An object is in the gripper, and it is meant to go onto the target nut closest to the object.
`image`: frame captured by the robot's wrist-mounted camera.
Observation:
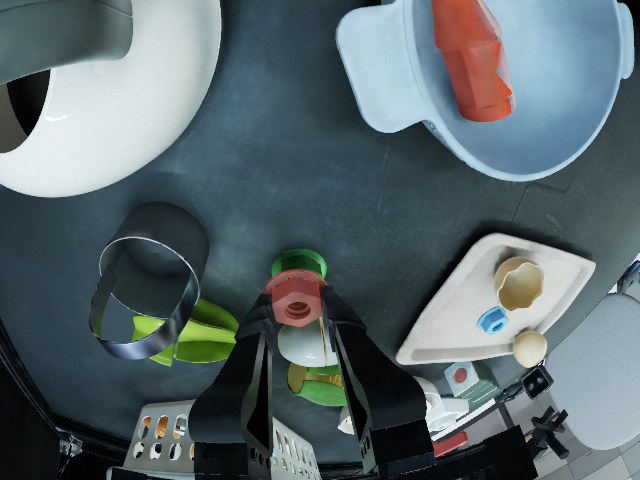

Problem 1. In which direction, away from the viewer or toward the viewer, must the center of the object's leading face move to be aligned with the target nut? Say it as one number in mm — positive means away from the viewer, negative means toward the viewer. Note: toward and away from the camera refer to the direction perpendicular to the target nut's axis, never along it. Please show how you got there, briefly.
Leading end at (295, 292), target nut at (300, 283)
Gap along the axis ≈ 13.7 mm
Pushed straight on, it lands at (294, 275)
Its miss has a component of 9.4 px toward the viewer
Scale that way ≈ 1.28 px/mm
Offset = 9.4 / 1.28 = 7.3 mm
Final answer: 7.3
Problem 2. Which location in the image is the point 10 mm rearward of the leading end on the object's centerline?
(297, 306)
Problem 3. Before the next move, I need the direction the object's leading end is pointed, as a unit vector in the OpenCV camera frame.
[-0.13, -0.57, 0.81]
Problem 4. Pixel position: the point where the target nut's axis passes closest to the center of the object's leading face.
(302, 301)
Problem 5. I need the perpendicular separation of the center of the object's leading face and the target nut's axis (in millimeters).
8.0 mm
